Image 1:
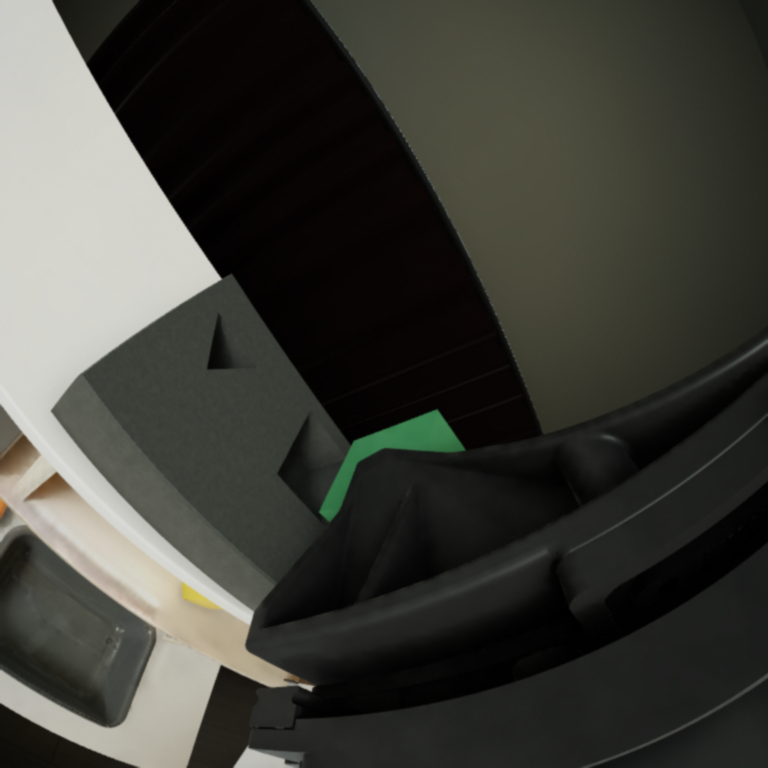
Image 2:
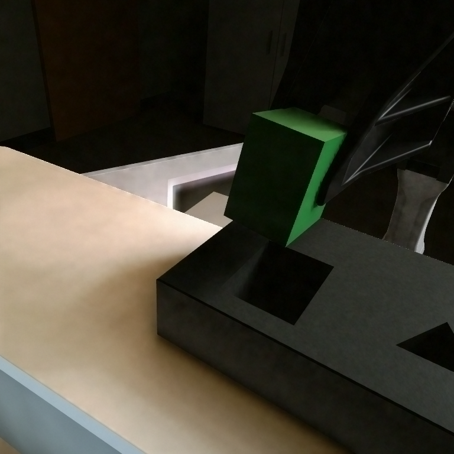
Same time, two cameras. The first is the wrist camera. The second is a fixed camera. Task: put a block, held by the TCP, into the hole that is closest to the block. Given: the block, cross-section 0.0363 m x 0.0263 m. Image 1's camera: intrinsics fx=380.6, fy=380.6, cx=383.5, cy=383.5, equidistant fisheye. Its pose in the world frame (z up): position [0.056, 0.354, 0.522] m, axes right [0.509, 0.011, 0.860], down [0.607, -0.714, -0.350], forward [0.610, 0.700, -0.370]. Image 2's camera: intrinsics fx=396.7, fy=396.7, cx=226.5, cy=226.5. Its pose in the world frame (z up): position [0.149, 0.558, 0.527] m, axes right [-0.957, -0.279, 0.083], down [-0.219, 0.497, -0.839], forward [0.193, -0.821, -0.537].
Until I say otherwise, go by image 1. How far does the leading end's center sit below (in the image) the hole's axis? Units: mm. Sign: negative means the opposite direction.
16

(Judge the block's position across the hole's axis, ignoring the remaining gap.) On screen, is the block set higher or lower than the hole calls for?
lower

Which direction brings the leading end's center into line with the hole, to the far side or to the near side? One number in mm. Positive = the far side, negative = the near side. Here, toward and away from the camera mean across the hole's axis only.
3

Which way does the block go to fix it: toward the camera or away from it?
Away from the camera, 3 mm.

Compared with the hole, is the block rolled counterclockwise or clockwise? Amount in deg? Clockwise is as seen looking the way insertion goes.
1° clockwise

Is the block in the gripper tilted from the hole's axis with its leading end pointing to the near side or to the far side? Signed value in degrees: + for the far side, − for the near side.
10

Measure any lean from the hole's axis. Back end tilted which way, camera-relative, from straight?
Toward the camera.
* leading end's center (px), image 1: (359, 496)
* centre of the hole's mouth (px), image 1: (316, 465)
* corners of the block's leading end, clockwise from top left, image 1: (353, 440), (391, 483), (365, 554), (318, 512)
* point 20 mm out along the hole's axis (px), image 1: (356, 452)
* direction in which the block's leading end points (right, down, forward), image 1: [-0.78, 0.36, 0.52]
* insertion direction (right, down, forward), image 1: [-0.86, 0.35, 0.37]
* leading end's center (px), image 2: (274, 216)
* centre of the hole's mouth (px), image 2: (279, 276)
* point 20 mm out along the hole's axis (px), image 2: (288, 233)
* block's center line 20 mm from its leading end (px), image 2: (290, 170)
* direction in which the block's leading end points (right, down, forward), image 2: [-0.24, 0.85, 0.47]
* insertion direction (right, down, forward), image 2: [-0.08, 0.84, 0.54]
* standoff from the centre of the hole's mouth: 17 mm
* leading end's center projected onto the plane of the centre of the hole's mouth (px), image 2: (268, 251)
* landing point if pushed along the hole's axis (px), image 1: (323, 505)

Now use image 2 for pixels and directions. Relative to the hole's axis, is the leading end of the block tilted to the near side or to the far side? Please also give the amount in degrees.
5° to the near side

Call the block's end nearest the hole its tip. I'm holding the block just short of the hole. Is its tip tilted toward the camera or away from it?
Toward the camera.

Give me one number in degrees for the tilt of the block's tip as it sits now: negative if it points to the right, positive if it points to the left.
+8°

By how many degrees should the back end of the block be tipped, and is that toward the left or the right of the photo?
8°, toward the left.
